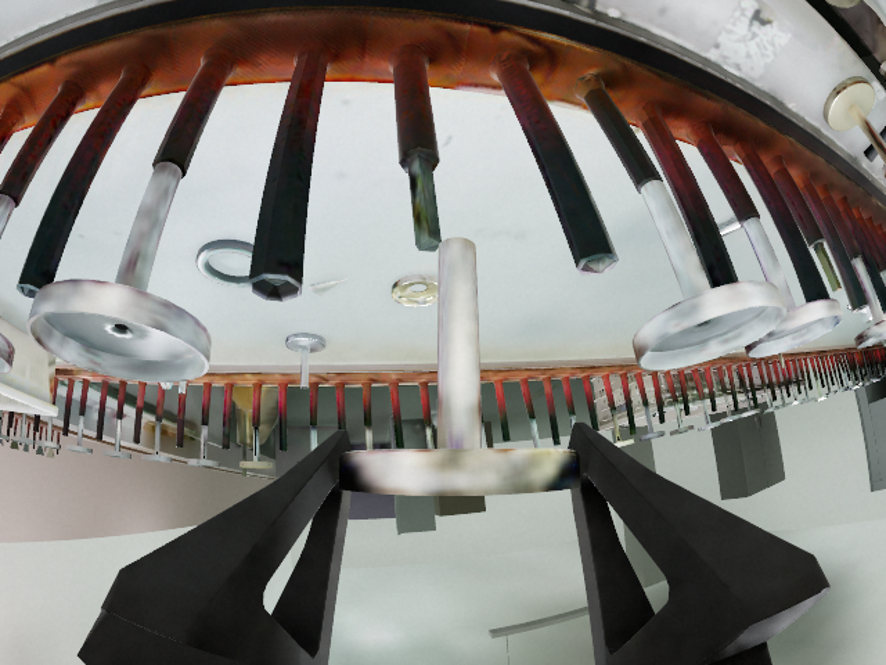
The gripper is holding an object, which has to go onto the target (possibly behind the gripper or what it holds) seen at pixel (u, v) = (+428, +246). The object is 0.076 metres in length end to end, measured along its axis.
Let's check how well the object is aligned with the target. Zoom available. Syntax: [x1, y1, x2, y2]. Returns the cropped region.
[390, 200, 530, 340]
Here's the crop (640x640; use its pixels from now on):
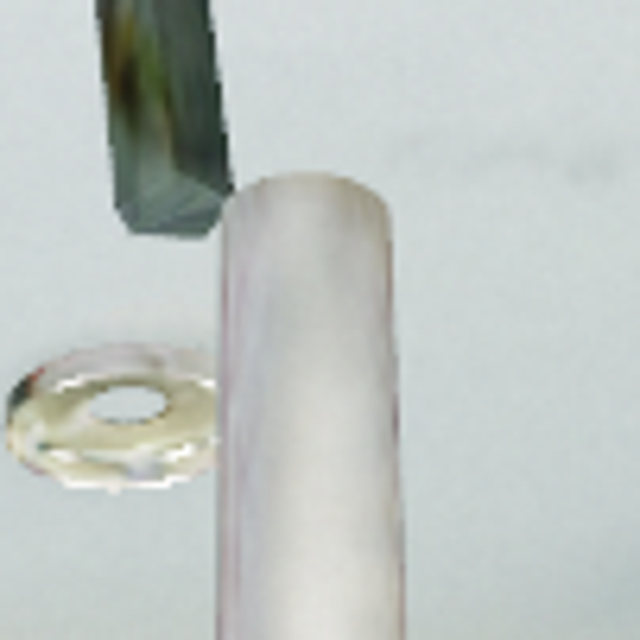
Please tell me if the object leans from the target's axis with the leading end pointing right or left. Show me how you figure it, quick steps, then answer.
Leading end at (304, 220)
30 mm back along its center line: (311, 609)
If it were straight, that would be at (348, 605)
The difference has a component of 37.5 px left
At about 15.35 px/mm, that's 37.5 / 15.35 = 2.4 mm
Its back end leans asin(2.4 / 30) = 5° that way, so its leading end points right
Answer: Right
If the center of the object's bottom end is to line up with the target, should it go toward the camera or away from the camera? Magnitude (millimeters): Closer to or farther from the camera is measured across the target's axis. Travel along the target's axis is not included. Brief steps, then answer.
Leading end at (304, 220), target at (175, 216)
Gap along the axis ≈ 2.5 mm
Pushed straight on, it lands at (301, 191)
Its miss has a component of 12.6 px toward the camera
Scale that way ≈ 7.62 px/mm
Offset = 12.6 / 7.62 = 1.7 mm
Answer: Away, 1.7 mm
